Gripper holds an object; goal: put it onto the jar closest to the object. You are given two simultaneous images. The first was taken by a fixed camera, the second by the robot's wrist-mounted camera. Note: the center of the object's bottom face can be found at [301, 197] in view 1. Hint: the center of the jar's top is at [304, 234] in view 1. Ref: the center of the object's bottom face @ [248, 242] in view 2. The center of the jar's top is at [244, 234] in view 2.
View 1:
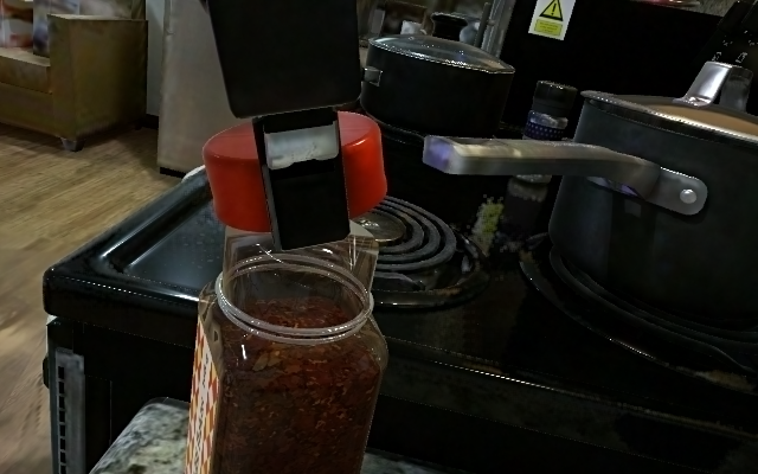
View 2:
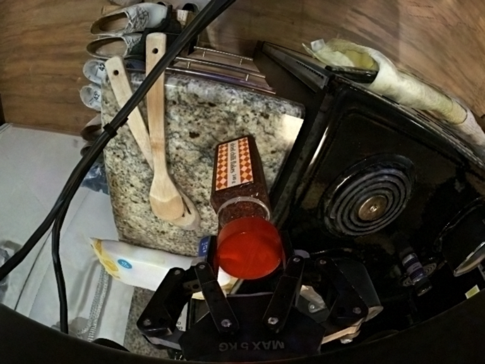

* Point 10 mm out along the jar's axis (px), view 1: [308, 206]
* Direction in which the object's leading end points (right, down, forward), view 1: [0.09, 0.89, 0.44]
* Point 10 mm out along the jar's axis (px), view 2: [244, 242]
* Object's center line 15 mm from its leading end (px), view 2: [249, 252]
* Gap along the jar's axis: 11.6 mm
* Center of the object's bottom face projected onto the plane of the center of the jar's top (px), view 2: [247, 232]
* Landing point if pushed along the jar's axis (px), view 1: [297, 230]
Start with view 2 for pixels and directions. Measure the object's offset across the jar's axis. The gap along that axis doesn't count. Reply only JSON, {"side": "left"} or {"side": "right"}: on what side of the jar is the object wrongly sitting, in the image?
{"side": "right"}
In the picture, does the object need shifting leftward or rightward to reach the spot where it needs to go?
It needs shifting leftward.
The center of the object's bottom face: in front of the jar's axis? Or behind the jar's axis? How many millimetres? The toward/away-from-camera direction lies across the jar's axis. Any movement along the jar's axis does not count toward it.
In front, 2.2 mm
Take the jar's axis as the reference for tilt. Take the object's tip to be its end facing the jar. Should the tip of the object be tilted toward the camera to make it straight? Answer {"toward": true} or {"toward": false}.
{"toward": true}
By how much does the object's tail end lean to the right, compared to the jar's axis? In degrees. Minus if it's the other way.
-1
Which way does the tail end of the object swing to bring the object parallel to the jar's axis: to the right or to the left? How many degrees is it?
Right, 1 deg
